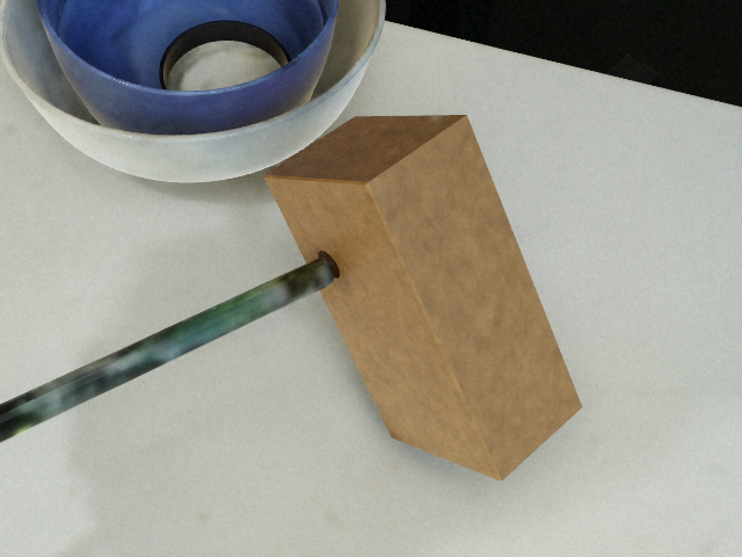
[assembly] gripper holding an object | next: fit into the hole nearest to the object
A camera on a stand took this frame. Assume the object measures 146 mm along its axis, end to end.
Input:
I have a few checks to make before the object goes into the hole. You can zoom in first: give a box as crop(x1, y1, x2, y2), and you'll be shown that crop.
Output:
crop(230, 210, 370, 350)
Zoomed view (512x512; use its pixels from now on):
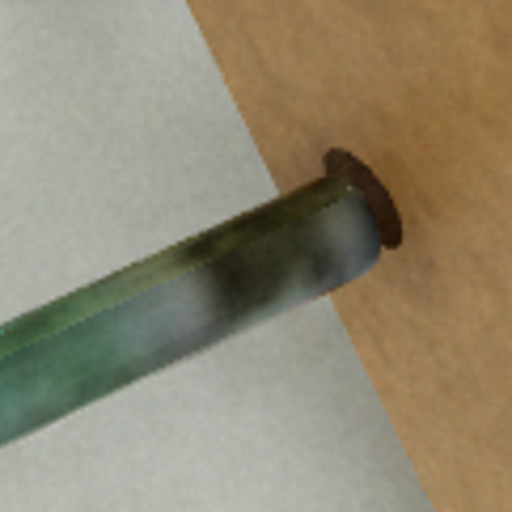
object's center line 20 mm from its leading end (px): (150, 316)
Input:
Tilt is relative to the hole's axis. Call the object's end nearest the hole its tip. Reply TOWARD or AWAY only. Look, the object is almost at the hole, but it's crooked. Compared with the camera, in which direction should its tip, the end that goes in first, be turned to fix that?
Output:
TOWARD
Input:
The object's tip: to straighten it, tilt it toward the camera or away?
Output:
Toward, by 8°.
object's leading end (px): (356, 219)
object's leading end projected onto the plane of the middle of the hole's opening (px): (364, 214)
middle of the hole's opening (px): (363, 198)
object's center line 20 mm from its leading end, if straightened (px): (160, 360)
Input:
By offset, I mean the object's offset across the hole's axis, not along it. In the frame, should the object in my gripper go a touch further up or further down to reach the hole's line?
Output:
up
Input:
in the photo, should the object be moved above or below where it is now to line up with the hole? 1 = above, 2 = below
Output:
1
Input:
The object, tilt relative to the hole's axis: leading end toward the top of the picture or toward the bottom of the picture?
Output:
down
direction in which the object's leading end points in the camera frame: [0.75, -0.37, 0.55]
